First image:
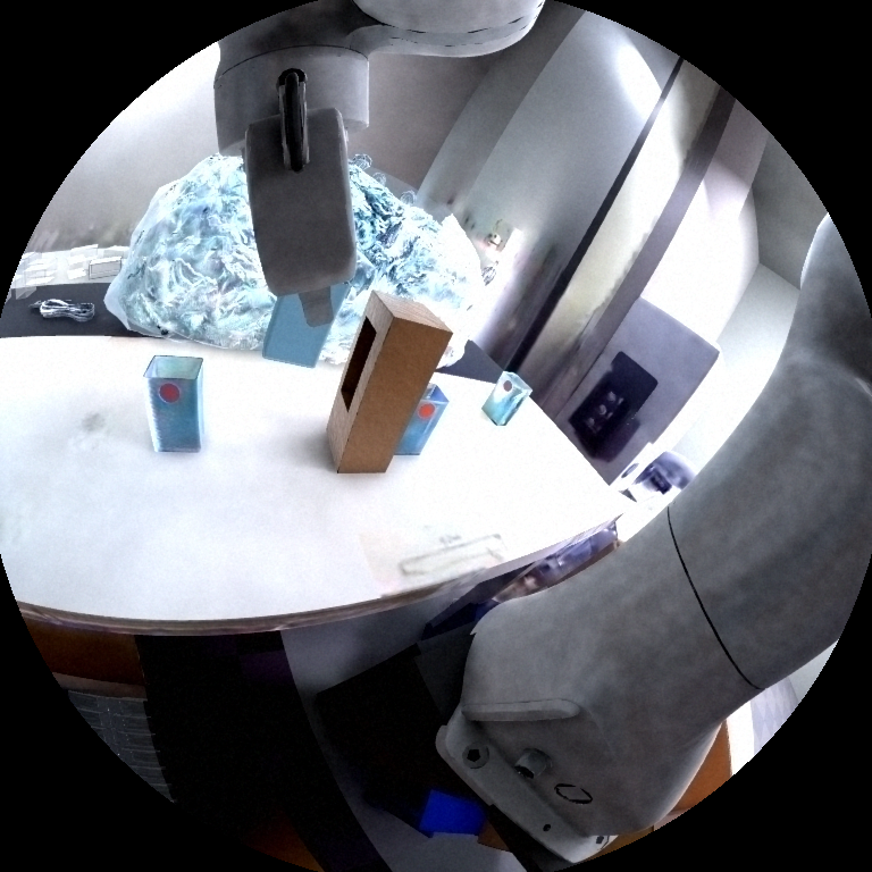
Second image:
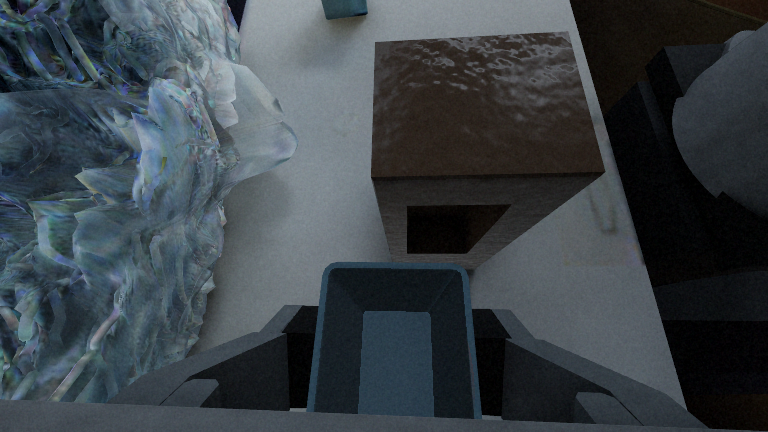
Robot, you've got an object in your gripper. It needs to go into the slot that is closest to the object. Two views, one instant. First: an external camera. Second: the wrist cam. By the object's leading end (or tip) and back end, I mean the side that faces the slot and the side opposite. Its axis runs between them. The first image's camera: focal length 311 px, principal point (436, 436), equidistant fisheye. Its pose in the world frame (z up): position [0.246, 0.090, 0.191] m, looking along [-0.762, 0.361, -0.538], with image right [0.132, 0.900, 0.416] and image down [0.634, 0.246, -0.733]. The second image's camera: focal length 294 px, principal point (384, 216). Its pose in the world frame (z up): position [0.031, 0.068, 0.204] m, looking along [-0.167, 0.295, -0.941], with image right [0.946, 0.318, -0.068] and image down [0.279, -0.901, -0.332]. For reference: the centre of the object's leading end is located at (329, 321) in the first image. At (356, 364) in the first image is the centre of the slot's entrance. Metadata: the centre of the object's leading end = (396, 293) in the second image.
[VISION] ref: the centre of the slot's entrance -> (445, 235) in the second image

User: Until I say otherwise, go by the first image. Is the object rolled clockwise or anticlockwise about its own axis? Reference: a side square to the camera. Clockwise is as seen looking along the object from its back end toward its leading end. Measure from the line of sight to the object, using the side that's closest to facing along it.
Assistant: clockwise
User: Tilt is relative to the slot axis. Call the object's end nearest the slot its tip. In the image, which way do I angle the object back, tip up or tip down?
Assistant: Tip up
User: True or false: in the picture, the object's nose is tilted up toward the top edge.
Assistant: False
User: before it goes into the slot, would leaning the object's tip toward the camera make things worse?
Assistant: no
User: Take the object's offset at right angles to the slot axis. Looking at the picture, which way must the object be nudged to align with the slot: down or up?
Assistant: Down
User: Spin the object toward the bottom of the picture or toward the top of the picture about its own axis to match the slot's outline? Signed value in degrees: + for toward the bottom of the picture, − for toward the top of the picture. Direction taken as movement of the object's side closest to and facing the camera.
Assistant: -1
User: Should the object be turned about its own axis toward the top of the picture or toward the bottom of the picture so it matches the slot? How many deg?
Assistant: up, 1 degree
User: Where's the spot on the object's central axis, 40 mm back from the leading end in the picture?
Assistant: (277, 307)
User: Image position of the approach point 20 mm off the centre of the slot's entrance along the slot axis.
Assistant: (330, 361)
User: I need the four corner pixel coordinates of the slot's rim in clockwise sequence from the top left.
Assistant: (366, 315), (377, 332), (347, 413), (340, 390)
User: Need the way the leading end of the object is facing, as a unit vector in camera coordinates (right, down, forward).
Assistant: [0.77, 0.12, 0.62]
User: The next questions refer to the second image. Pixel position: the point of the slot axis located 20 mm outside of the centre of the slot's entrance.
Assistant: (447, 285)
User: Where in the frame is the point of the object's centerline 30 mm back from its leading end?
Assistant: (395, 405)
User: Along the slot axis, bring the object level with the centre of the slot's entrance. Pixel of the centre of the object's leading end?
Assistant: (396, 218)
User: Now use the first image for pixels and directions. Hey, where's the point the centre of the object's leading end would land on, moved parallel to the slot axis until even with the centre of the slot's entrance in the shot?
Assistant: (360, 327)
